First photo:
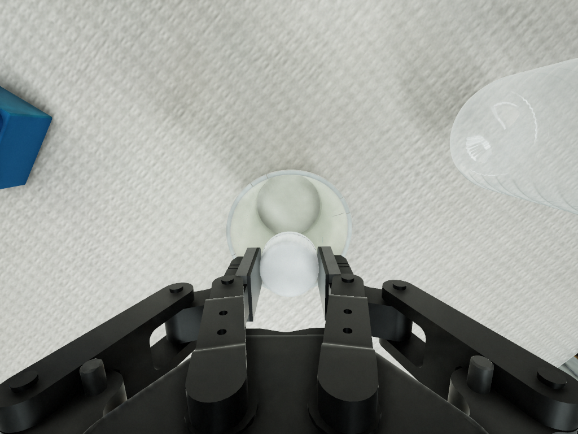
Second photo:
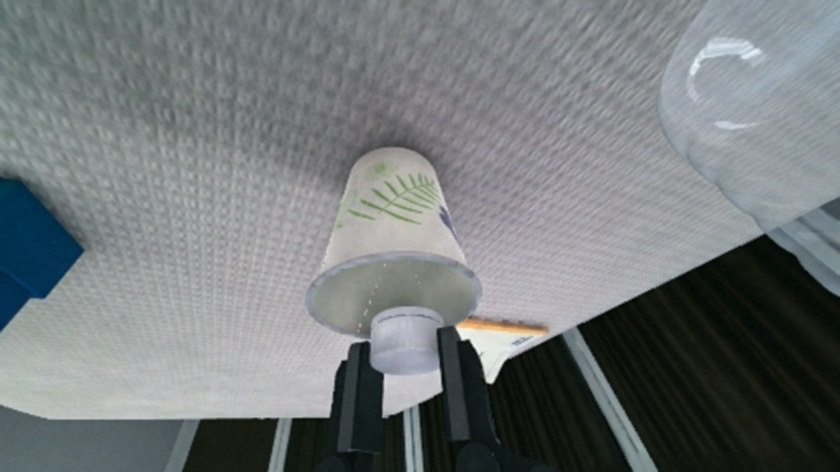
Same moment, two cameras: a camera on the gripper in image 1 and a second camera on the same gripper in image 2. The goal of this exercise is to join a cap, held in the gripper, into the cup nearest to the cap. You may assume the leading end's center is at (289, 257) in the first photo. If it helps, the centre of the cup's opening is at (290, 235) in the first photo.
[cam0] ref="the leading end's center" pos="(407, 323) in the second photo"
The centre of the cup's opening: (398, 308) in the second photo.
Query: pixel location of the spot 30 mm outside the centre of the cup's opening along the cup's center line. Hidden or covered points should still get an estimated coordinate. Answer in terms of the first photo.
(291, 256)

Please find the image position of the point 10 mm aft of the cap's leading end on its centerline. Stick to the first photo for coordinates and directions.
(289, 264)

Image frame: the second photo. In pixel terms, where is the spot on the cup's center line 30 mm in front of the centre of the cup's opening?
(401, 387)

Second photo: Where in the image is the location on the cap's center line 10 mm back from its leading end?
(407, 345)

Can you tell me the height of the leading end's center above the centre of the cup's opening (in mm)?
1.1

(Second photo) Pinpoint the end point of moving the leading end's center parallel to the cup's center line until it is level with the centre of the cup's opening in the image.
(407, 320)

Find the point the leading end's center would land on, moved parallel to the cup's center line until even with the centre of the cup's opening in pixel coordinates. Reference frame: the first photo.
(289, 257)

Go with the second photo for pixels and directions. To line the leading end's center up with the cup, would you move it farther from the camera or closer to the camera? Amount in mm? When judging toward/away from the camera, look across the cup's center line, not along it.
13.0 mm closer

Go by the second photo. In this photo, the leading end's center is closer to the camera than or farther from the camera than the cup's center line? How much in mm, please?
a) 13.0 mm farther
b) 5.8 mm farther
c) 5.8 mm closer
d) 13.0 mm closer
a

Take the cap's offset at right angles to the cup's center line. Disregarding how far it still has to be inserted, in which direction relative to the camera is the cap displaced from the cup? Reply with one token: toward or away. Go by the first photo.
away

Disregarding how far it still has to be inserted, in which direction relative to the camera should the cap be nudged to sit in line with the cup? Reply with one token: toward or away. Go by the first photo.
toward
